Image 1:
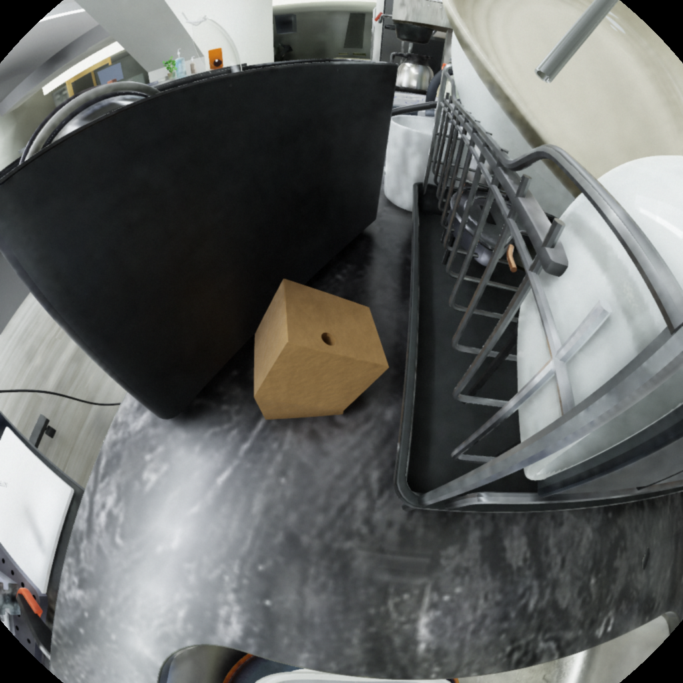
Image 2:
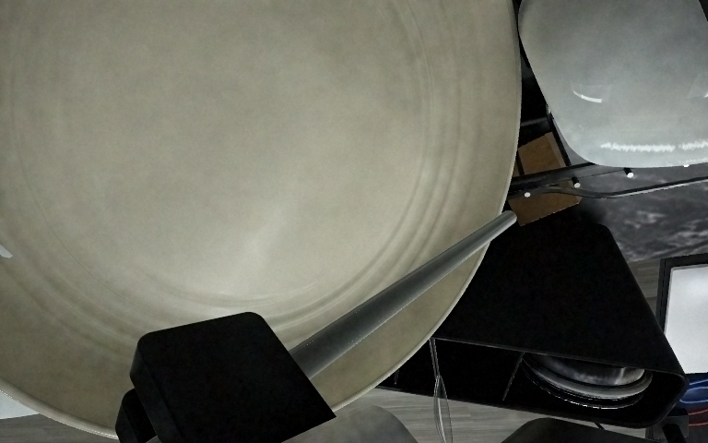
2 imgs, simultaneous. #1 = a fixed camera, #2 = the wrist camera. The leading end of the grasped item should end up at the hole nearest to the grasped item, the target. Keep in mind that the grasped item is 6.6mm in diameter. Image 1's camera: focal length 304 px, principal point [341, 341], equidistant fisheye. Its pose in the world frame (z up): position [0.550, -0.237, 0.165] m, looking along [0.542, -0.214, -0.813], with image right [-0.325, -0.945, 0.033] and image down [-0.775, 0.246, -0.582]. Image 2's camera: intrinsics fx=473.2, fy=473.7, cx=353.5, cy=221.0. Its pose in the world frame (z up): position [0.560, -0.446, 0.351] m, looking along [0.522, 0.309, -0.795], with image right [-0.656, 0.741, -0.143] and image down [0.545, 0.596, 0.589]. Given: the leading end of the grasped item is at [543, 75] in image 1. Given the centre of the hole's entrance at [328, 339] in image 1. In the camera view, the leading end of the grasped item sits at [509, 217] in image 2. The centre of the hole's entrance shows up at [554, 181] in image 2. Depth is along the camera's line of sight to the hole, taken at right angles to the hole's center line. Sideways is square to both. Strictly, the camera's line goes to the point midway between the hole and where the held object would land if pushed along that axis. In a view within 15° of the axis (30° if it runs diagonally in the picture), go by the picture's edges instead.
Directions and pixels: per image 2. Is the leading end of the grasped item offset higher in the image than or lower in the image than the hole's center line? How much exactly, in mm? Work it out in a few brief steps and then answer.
Leading end at [509, 217], hole at [554, 181]
Gap along the axis ≈ 133.9 mm
Pushed straight in, it lands at [552, 178]
Its miss has a component of 3.1 px up in the image
Scale that way ≈ 1.46 px/mm
Offset = 3.1 / 1.46 = 2.1 mm
So: higher, 2.1 mm

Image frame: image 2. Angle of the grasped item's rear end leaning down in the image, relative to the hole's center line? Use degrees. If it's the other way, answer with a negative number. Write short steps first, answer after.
Leading end at [509, 217]
50 mm back along its center line: [472, 243]
If it were straight, that would be at [478, 245]
The difference has a component of 1.8 px up in the image
At about 2.68 px/mm, that's 1.8 / 2.68 = 0.7 mm
Its rear end leans asin(0.7 / 50) = 1° that way, so its leading end points down in the image
So: -1

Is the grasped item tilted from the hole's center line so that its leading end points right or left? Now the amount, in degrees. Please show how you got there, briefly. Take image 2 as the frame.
Leading end at [509, 217]
50 mm back along its center line: [472, 243]
If it were straight, that would be at [478, 245]
The difference has a component of 5.8 px left
At about 2.79 px/mm, that's 5.8 / 2.79 = 2.1 mm
Its rear end leans asin(2.1 / 50) = 2° that way, so its leading end points right
So: right, 2°
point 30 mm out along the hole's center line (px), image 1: [366, 289]
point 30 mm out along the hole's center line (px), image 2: [547, 187]
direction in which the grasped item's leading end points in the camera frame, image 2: [0.53, -0.19, 0.83]
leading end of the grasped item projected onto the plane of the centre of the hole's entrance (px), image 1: [333, 339]

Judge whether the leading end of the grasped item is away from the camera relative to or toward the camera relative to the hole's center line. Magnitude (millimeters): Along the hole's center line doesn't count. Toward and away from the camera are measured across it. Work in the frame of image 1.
away, 1.8 mm
